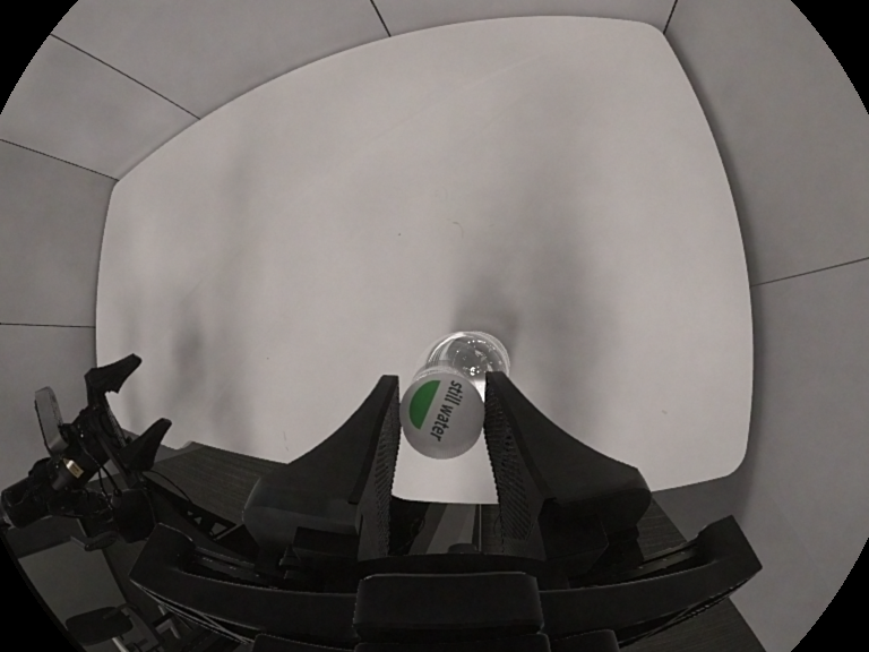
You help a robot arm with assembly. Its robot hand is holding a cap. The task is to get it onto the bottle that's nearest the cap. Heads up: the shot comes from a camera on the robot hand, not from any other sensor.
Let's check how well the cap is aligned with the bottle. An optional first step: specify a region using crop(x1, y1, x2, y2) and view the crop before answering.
crop(350, 310, 520, 480)
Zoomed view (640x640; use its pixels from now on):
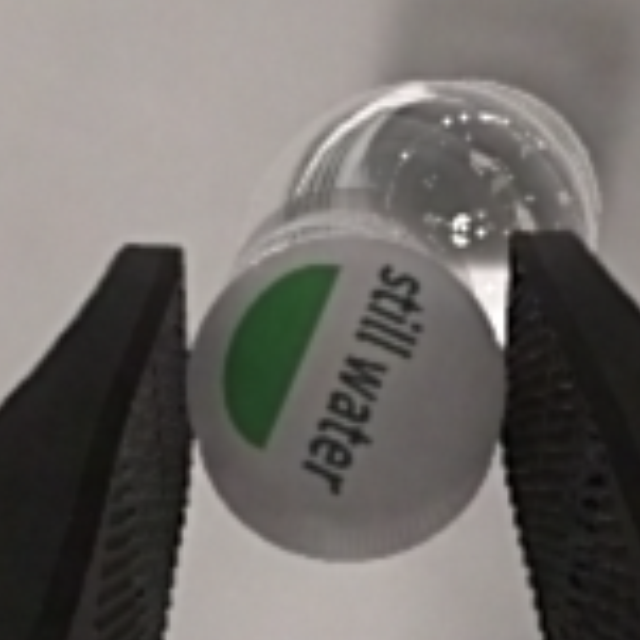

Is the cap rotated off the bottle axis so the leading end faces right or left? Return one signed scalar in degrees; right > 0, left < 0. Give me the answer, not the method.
-9

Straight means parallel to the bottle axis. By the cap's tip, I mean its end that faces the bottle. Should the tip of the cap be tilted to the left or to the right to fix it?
The tip should be tilted to the right.

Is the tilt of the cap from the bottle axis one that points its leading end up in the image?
No

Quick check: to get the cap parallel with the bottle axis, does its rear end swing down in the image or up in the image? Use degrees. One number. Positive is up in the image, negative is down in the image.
-36

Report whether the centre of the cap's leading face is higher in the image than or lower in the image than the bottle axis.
Lower

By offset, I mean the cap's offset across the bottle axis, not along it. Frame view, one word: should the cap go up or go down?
up

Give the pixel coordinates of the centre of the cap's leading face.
[347, 416]

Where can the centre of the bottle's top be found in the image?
[317, 343]

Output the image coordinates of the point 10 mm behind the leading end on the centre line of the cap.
[345, 380]

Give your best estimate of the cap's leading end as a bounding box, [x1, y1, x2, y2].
[196, 282, 498, 562]

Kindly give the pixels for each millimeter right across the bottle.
8.7

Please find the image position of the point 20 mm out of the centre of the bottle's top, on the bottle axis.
[270, 383]

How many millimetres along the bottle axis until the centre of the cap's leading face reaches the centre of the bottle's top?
11 mm

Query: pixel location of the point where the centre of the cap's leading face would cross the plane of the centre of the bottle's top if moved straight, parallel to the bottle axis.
[367, 392]

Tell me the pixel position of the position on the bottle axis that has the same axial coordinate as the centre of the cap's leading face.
[292, 364]
